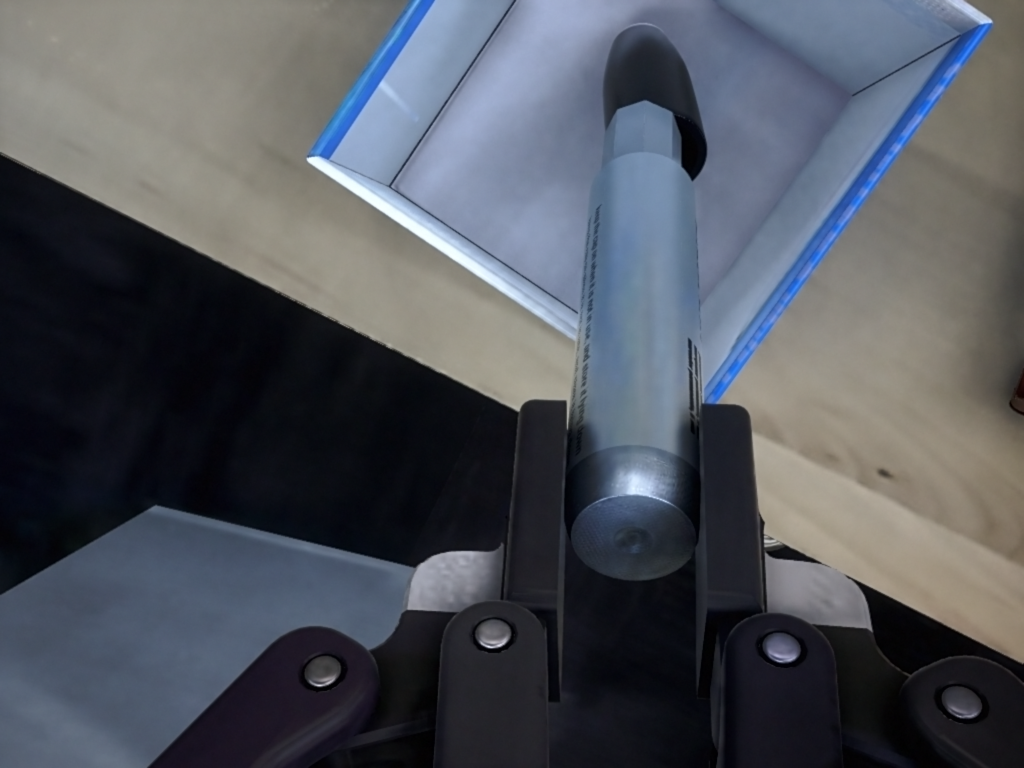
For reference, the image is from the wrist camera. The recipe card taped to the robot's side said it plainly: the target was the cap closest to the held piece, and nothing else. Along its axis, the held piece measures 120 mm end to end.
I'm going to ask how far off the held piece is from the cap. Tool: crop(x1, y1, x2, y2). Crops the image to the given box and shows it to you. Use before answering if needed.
crop(410, 0, 760, 350)
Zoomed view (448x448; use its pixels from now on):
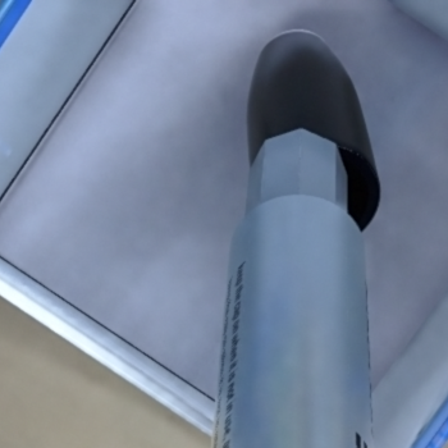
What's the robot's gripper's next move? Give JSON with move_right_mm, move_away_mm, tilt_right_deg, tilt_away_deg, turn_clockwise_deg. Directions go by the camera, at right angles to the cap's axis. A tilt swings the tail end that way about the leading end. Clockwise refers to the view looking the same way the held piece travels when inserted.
{"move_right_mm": 2.5, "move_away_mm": 8.5, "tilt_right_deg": 5, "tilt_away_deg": 5, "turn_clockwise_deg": 0}
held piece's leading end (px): [297, 173]
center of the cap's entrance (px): [317, 199]
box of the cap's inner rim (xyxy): [265, 154, 368, 242]
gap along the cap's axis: 3.9 mm
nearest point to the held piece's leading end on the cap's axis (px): [319, 212]
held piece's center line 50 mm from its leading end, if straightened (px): [325, 359]
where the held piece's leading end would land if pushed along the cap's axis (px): [296, 160]
